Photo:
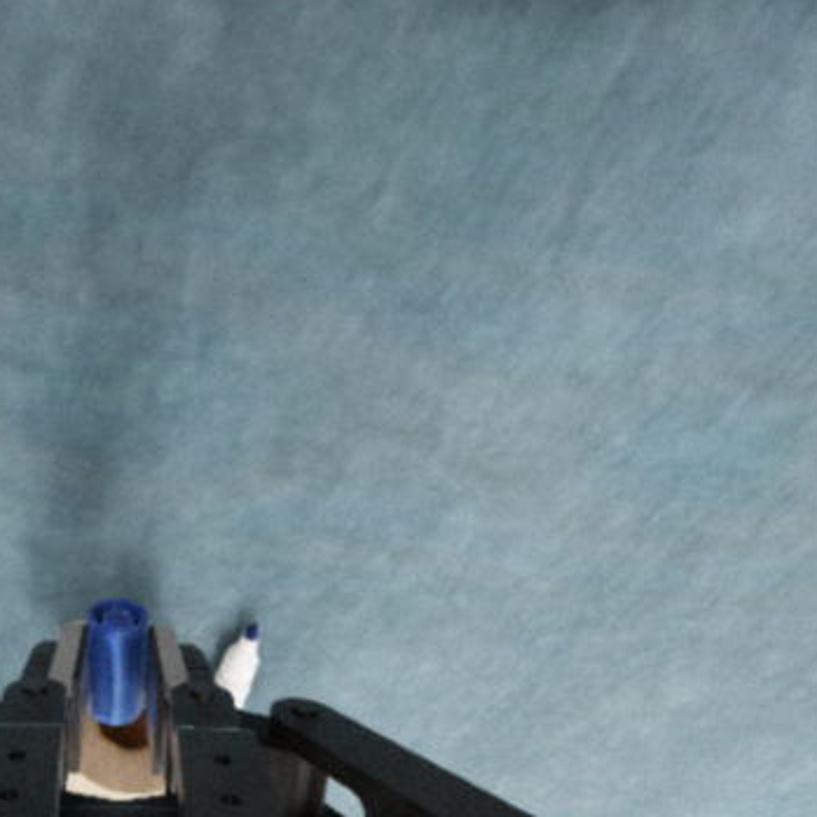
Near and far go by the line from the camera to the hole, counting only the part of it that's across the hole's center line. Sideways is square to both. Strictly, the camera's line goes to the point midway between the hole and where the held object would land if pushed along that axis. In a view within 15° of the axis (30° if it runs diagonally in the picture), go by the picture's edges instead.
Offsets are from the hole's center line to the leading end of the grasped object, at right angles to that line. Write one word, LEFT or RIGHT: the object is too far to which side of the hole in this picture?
LEFT
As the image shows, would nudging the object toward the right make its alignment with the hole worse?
No
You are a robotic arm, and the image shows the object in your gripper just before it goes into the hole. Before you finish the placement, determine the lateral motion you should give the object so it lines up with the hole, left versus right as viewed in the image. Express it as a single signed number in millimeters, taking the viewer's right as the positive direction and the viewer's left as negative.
+5.0 mm
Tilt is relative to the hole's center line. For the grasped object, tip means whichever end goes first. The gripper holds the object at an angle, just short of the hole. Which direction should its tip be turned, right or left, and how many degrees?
Left, 15 degrees
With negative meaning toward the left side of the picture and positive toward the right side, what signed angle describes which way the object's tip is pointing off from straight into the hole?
+15°
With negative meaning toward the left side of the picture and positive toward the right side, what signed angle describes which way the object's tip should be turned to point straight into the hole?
-15°
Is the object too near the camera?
Yes
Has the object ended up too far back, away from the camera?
No
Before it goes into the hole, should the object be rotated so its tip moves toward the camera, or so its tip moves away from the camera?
It should be rotated so its tip moves away from the camera.
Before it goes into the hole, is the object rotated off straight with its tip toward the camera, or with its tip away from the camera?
It's rotated with its tip toward the camera.
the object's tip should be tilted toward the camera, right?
no
